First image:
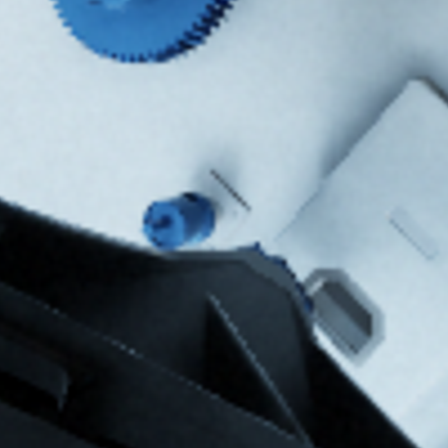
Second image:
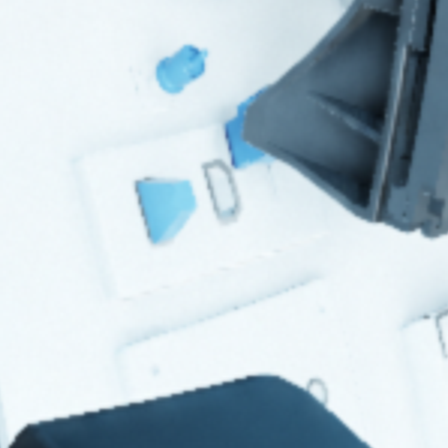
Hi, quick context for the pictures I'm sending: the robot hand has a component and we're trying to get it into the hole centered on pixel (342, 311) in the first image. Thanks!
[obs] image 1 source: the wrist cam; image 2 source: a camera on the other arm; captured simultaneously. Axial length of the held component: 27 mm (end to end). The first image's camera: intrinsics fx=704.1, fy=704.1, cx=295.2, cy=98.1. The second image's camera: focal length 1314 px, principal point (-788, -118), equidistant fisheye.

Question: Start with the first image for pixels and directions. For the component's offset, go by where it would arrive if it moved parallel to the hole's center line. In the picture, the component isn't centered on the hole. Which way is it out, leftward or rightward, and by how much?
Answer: Leftward, 9 mm
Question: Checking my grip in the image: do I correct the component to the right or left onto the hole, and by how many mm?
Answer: Right, 9 mm
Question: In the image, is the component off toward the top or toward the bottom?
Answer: Top
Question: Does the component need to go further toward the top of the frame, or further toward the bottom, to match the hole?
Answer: Further toward the bottom
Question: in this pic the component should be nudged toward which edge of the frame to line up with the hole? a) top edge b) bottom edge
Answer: b
